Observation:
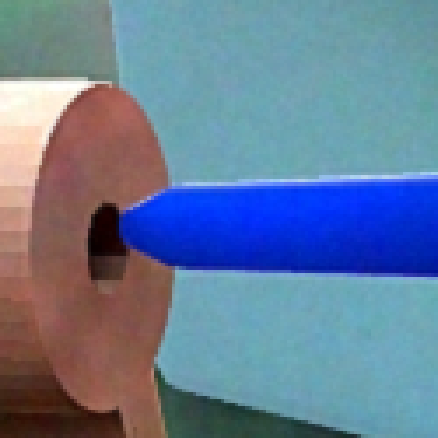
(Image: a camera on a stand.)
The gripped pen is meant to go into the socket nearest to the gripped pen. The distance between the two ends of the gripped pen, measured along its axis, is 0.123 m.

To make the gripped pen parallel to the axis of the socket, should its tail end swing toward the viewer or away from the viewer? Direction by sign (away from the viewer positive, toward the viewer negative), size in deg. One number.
18
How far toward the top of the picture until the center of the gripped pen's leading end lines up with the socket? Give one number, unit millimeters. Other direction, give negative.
-1.7
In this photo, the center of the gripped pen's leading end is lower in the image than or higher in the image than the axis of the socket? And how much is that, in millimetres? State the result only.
higher, 1.7 mm
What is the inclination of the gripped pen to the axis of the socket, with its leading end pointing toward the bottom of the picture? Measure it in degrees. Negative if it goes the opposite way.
1
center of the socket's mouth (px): [107, 248]
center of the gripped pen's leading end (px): [132, 227]
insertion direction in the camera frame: [-0.98, -0.04, 0.21]
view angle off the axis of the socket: 64 degrees
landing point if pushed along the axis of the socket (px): [96, 226]
